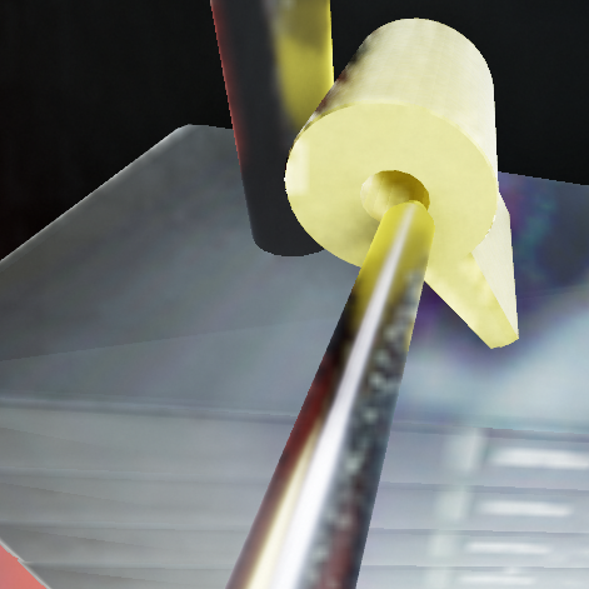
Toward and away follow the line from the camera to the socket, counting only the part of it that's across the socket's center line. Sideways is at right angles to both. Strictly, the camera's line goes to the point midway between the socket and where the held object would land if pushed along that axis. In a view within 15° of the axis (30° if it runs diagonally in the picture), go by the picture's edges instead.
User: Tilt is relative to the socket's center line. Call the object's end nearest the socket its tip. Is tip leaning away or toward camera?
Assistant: away
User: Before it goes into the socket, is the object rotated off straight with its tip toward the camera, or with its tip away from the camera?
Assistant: It's rotated with its tip away from the camera.
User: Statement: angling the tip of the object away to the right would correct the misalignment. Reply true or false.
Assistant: false
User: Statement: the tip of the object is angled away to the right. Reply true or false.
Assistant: true
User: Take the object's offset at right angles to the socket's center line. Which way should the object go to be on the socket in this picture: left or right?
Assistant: left
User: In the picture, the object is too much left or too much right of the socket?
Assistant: Too much right
